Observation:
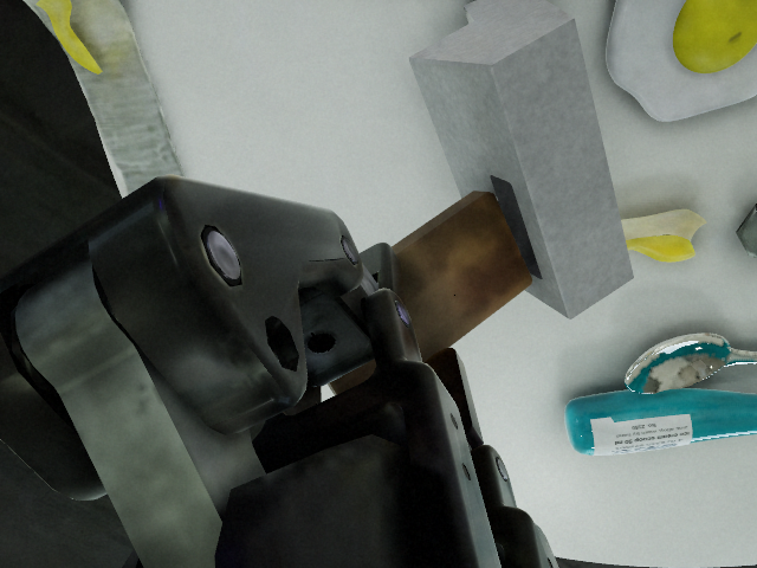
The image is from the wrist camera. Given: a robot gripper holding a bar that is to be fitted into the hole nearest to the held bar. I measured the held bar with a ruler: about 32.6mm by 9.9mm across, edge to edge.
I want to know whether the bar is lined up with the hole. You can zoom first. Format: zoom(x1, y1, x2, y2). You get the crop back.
zoom(340, 100, 580, 340)
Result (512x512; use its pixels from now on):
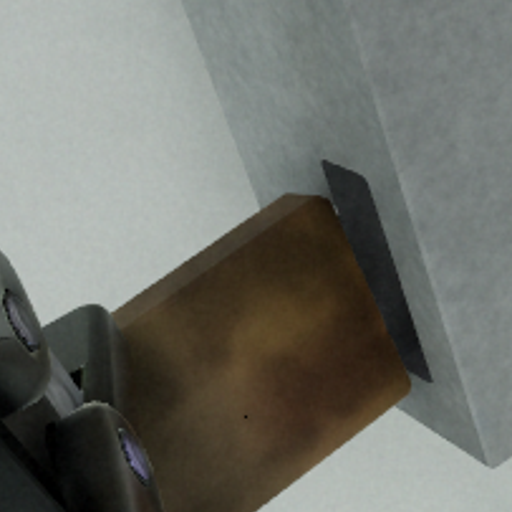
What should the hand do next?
Swing the bar's rear end 3.7° up in the image and 5.7° away from the camera, pivoting on its leading end. Turn it 8.8° clockwise, as seen from its rear end. Move the bar 4.5 mm toward the camera. Then push it straight in.
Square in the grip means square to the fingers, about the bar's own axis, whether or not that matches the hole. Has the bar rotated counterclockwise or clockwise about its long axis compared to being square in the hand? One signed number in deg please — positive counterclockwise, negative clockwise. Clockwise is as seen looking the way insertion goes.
-0.6
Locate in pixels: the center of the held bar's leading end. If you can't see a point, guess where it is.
[354, 290]
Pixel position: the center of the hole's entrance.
[378, 274]
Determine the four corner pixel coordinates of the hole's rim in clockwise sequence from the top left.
[319, 157], [365, 176], [434, 386], [388, 358]
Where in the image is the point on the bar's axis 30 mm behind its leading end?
[188, 411]
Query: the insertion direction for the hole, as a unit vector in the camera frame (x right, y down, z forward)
[0.84, -0.52, 0.14]
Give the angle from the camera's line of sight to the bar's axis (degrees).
63.6°
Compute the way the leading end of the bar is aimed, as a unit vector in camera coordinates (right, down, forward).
[0.79, -0.56, 0.24]
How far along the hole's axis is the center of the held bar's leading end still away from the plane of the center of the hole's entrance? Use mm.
2.3 mm
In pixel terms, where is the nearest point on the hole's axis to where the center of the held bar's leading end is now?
[364, 283]
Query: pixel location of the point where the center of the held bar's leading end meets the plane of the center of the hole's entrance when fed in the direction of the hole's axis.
[368, 281]
